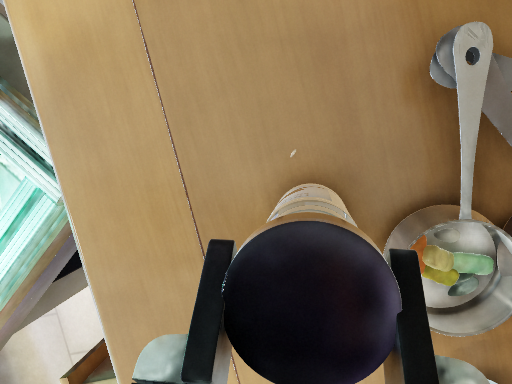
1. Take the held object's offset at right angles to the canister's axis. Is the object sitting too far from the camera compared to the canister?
No
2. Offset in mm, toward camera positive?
1.9 mm
